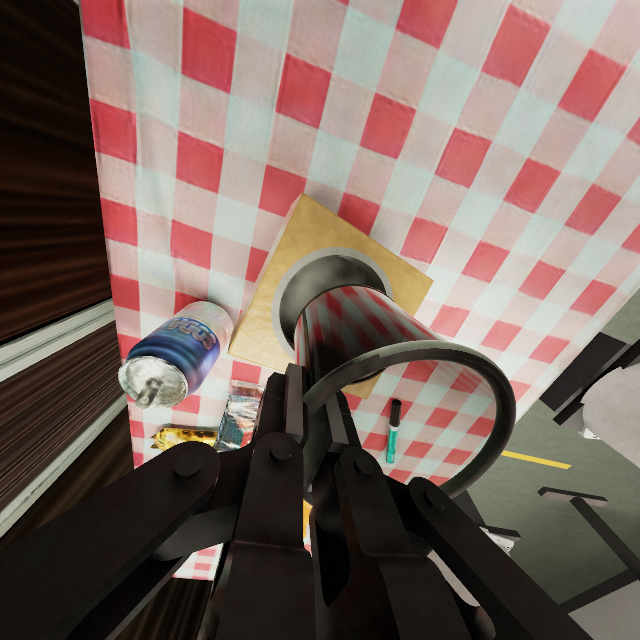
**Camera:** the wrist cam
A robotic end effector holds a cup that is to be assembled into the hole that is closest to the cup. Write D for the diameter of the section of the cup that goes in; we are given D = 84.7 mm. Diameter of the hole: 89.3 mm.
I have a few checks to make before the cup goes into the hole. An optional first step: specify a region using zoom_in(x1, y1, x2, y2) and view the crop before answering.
zoom_in(200, 140, 580, 520)
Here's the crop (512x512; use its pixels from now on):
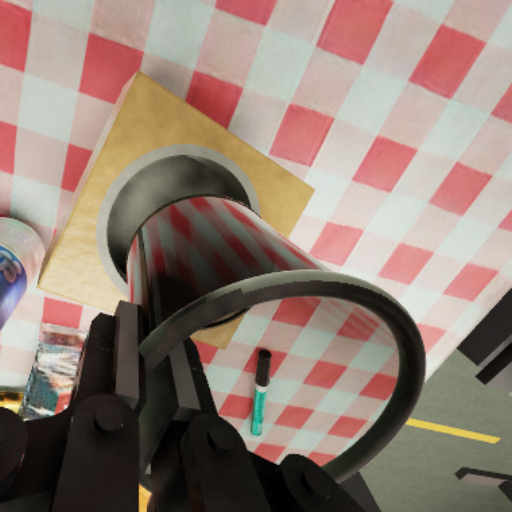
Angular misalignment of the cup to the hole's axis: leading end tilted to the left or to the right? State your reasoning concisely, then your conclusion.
Leading end at [200, 265]
50 mm back along its center line: [226, 319]
If it were straight, that would be at [248, 305]
The difference has a component of 19.6 px to the left
At about 2.16 px/mm, that's 19.6 / 2.16 = 9.1 mm
Its rear end leans asin(9.1 / 50) = 10° that way, so its leading end points to the right
Final answer: right
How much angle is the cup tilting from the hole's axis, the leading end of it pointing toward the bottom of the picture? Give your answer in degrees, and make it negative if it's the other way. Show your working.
Leading end at [200, 265]
50 mm back along its center line: [226, 319]
If it were straight, that would be at [248, 305]
The difference has a component of 12.2 px toward the bottom of the picture
At about 2.15 px/mm, that's 12.2 / 2.15 = 5.7 mm
Its rear end leans asin(5.7 / 50) = 7° that way, so its leading end points toward the top of the picture
Final answer: -7
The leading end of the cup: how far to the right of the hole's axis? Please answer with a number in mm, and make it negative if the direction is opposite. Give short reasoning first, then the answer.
Leading end at [200, 265], hole at [184, 233]
Gap along the axis ≈ 10.9 mm
Pushed straight in, it lands at [193, 259]
Its miss has a component of 9.8 px to the right
Scale that way ≈ 1.59 px/mm
Offset = 9.8 / 1.59 = 6.2 mm
Final answer: 6.2
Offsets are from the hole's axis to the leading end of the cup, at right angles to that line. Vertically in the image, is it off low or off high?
Low
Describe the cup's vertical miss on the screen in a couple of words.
Too far down
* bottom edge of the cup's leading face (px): [196, 326]
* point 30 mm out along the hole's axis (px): [205, 248]
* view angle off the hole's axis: 25°
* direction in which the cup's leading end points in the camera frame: [-0.10, -0.39, 0.92]
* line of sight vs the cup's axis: 30°
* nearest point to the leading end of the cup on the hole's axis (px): [191, 238]
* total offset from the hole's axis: 17.5 mm
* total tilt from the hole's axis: 12°
